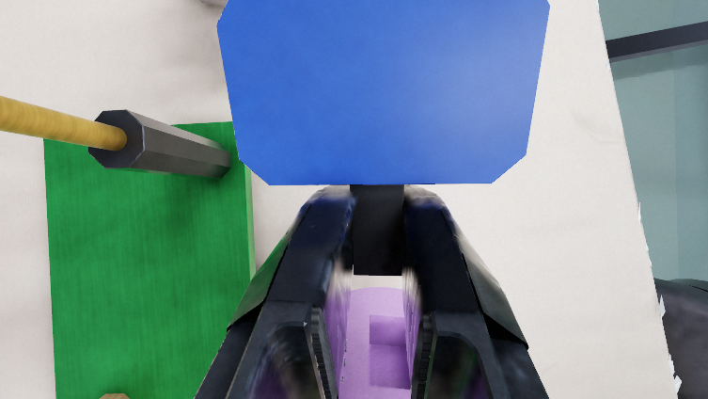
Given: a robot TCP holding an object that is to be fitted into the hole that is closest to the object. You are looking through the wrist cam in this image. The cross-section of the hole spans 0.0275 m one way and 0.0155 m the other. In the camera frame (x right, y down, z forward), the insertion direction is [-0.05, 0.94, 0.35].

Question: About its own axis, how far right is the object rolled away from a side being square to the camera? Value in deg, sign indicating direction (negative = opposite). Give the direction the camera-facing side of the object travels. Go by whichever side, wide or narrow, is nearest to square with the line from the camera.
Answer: -1
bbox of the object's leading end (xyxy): [353, 231, 402, 277]
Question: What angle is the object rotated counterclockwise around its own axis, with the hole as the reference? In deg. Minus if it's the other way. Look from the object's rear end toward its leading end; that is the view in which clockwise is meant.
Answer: -1
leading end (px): [378, 251]
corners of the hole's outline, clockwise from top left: [369, 314], [412, 318], [424, 391], [368, 385]
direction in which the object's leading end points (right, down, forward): [0.04, 0.94, 0.35]
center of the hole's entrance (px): [393, 347]
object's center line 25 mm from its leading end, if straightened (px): [386, 165]
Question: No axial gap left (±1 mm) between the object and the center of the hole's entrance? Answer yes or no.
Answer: no
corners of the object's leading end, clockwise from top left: [359, 231], [397, 231], [402, 277], [353, 276]
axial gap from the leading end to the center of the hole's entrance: 33.8 mm
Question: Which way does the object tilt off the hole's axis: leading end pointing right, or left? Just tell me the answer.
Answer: right
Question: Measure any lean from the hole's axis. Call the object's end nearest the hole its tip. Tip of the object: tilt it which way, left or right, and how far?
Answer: 5° to the left
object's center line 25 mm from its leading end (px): [377, 165]
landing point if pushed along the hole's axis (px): [369, 342]
